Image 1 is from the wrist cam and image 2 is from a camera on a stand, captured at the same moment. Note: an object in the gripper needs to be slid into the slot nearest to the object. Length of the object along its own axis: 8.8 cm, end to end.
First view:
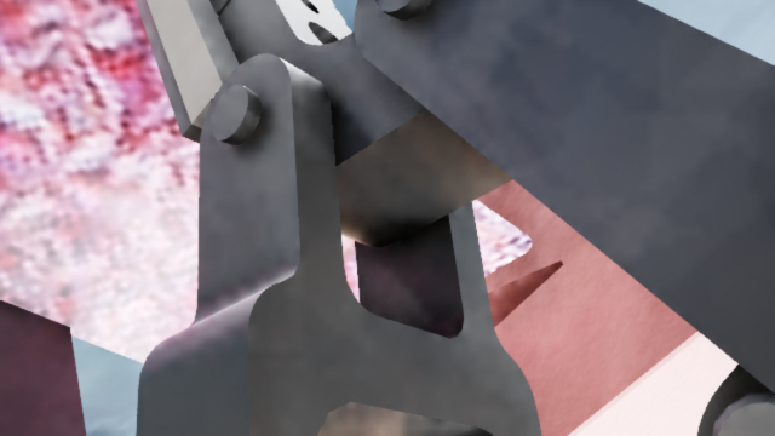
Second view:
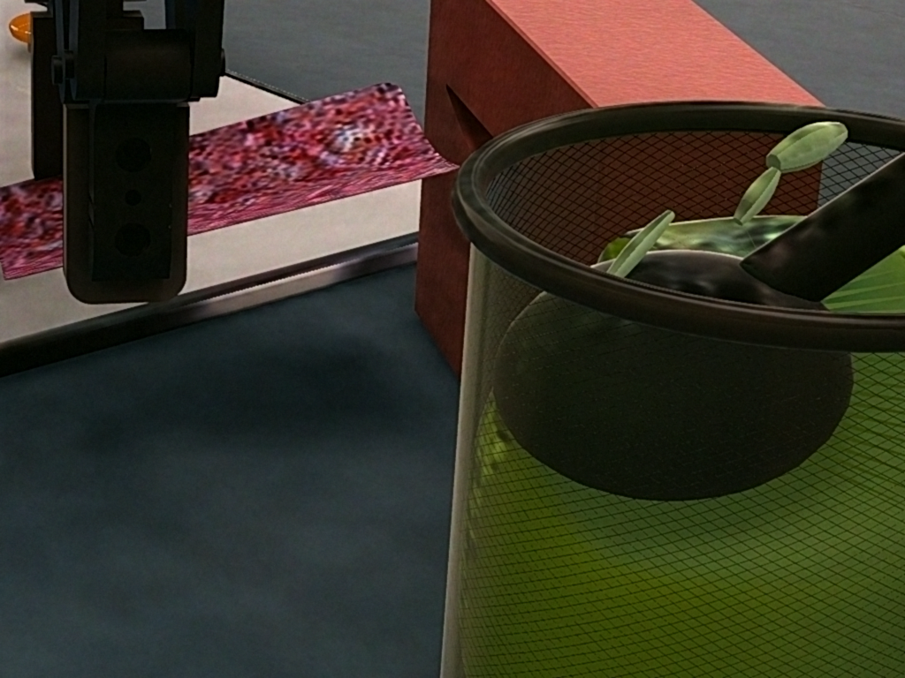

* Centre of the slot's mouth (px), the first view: (444, 347)
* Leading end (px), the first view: (426, 334)
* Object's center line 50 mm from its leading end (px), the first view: (191, 211)
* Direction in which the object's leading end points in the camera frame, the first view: [0.73, 0.44, 0.52]
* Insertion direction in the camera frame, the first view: [0.67, 0.29, 0.68]
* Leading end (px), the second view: (431, 135)
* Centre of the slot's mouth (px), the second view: (482, 147)
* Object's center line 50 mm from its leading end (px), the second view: (187, 198)
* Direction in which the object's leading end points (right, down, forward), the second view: [0.95, -0.26, 0.16]
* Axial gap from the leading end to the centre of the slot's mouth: 9.9 mm
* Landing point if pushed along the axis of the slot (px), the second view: (479, 134)
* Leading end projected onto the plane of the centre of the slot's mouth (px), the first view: (459, 344)

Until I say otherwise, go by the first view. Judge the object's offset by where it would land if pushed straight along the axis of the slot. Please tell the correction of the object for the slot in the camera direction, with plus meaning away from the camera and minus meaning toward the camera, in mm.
+3.3 mm

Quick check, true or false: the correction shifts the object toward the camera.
False

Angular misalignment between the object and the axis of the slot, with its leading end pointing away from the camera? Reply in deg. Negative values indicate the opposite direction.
-10

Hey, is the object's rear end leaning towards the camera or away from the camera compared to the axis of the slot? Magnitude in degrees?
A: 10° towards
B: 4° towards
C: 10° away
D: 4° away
C

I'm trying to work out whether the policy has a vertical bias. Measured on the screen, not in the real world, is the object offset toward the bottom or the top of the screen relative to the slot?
Top

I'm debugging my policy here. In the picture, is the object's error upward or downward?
Upward

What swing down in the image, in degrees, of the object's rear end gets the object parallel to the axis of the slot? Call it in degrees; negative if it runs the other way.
9

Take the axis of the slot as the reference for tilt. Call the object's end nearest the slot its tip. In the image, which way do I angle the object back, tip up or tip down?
Tip up
